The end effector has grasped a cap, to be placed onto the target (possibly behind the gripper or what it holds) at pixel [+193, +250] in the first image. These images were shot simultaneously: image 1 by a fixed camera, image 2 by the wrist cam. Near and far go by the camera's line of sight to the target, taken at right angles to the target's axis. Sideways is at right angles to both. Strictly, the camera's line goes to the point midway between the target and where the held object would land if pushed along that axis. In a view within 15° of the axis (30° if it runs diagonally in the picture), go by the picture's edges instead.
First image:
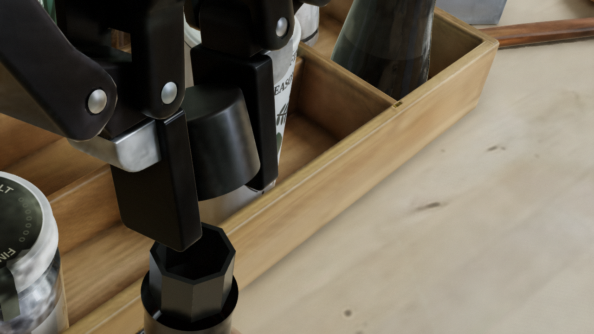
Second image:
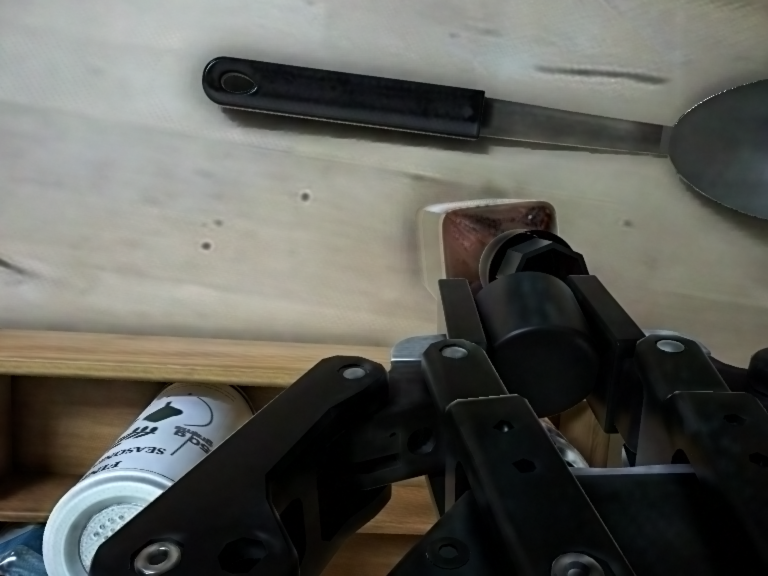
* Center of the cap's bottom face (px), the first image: [210, 176]
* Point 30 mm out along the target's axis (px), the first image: [199, 166]
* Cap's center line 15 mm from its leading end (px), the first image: [193, 122]
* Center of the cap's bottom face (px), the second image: [521, 317]
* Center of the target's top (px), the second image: [551, 284]
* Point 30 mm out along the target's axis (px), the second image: [593, 303]
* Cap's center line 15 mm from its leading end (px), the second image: [534, 360]
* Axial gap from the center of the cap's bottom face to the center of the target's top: 15 mm
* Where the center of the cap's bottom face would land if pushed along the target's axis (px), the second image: [506, 306]
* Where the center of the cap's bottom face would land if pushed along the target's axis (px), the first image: [207, 215]
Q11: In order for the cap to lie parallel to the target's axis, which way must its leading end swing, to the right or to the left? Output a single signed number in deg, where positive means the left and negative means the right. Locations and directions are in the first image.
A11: 20
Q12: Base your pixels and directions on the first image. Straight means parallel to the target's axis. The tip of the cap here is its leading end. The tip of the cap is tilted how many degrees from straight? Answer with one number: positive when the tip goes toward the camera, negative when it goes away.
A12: +20°
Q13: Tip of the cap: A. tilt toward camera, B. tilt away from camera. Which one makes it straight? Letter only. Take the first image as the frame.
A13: B
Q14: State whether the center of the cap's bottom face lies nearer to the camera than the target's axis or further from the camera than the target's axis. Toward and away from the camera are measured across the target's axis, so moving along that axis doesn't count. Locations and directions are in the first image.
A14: Further
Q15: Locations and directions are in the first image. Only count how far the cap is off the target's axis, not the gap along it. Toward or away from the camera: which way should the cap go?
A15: Toward the camera
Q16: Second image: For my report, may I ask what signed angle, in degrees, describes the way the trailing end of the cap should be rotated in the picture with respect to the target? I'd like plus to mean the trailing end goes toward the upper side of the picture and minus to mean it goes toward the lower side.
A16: +25°
